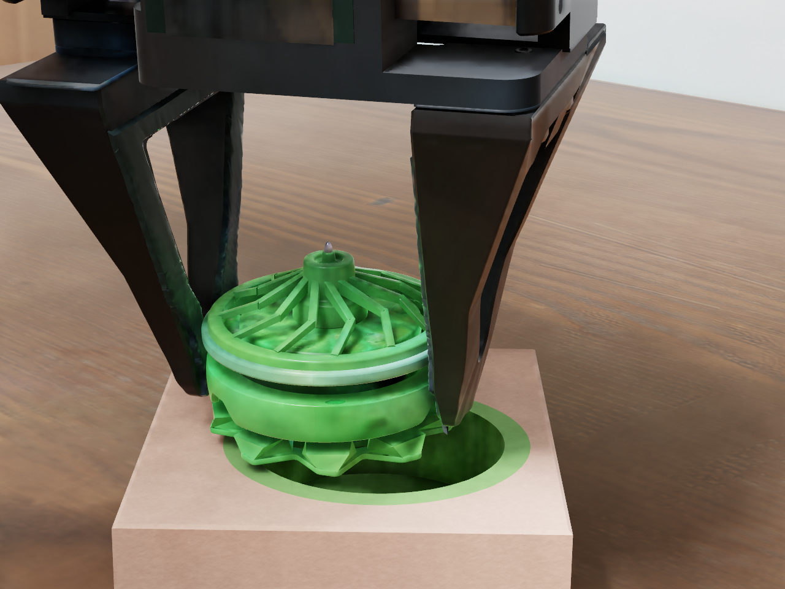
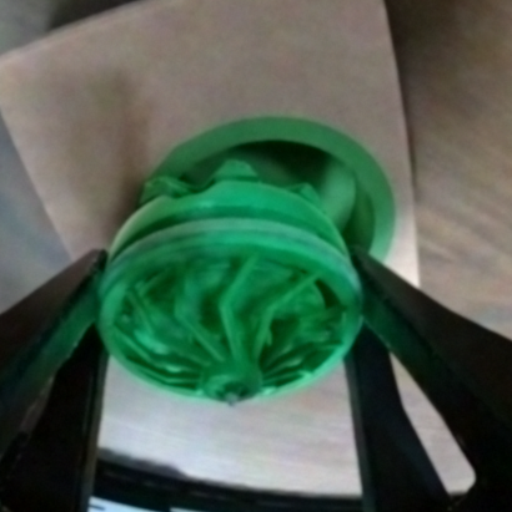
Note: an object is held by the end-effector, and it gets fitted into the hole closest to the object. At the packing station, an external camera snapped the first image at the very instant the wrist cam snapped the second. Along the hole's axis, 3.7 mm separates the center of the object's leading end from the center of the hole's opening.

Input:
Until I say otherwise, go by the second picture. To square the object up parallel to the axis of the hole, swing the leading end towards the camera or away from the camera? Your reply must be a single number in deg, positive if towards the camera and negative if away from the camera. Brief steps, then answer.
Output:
Leading end at [227, 254]
30 mm back along its center line: [230, 365]
If it were straight, that would be at [230, 356]
The difference has a component of 9.1 px away from the camera
At about 3.52 px/mm, that's 9.1 / 3.52 = 2.6 mm
Its back end leans asin(2.6 / 30) = 5° that way, so its leading end points towards the camera
Answer: -5
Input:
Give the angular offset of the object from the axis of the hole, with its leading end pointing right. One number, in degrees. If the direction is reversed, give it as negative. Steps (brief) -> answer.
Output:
Leading end at [227, 254]
30 mm back along its center line: [230, 365]
If it were straight, that would be at [230, 356]
The difference has a component of 1.7 px left
At about 5.82 px/mm, that's 1.7 / 5.82 = 0.3 mm
Its back end leans asin(0.3 / 30) = 1° that way, so its leading end points right
Answer: 1
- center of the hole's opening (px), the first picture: [376, 440]
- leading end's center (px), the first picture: [333, 419]
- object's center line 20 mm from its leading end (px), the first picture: [330, 329]
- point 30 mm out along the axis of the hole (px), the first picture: [377, 300]
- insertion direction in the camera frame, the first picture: [-0.01, 0.95, 0.30]
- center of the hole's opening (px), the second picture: [266, 242]
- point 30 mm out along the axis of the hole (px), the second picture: [281, 337]
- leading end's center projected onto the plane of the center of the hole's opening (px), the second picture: [226, 244]
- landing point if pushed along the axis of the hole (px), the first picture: [333, 435]
